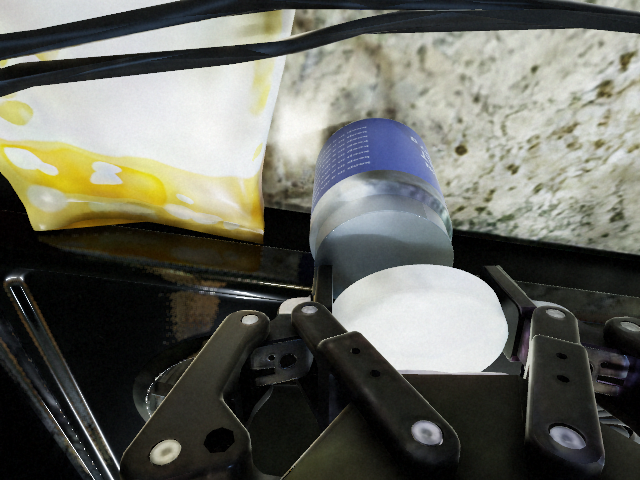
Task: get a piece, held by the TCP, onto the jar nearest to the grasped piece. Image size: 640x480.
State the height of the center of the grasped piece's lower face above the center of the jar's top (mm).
22.0

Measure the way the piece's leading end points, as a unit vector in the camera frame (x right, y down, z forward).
[0.03, -0.66, 0.75]

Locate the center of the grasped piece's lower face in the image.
(411, 323)

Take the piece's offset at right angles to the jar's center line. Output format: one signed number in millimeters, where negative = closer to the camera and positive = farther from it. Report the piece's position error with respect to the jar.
10.9

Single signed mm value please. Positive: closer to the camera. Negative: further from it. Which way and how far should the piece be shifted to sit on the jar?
10.9

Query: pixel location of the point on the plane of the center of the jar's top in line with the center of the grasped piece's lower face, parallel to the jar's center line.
(403, 282)

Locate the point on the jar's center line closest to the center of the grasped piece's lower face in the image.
(388, 308)

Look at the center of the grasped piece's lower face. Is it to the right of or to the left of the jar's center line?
right

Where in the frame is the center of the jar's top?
(383, 267)

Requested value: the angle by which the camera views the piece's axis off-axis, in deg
54
